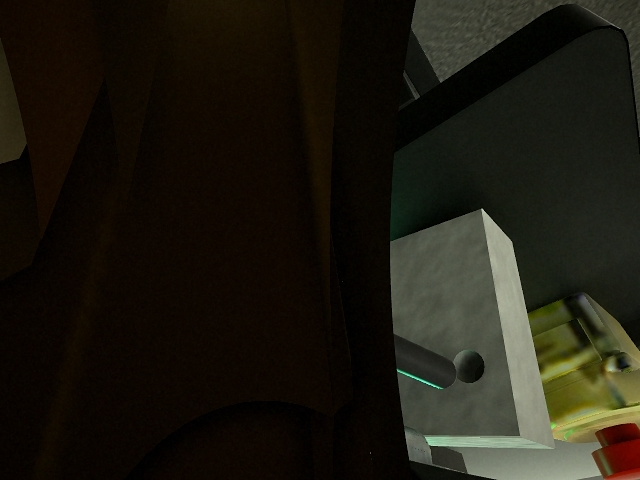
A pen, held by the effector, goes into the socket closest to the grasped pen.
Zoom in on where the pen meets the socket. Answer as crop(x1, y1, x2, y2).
crop(380, 330, 510, 460)
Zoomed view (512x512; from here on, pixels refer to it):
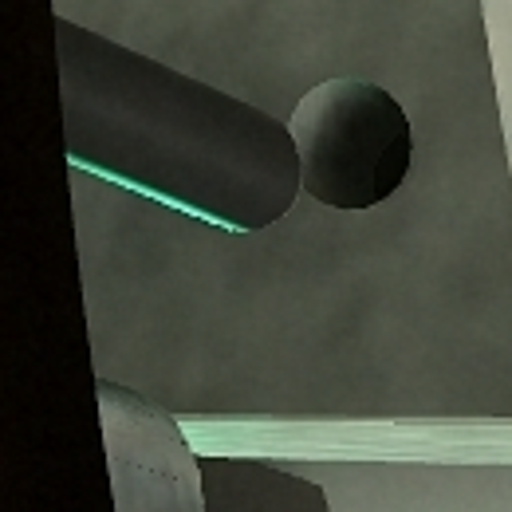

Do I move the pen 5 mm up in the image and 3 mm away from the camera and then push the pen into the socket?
No. Tilt the pen's tail end 13° towards the camera, pivoting on its leading end. Then make that move, and guide it straight in.
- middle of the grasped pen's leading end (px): (265, 177)
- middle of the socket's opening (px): (347, 142)
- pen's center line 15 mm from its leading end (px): (128, 118)
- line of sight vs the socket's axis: 27°
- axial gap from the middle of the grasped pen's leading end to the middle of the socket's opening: 15 mm
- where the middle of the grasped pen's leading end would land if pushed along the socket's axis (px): (353, 217)
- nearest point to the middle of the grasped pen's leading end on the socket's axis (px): (262, 97)
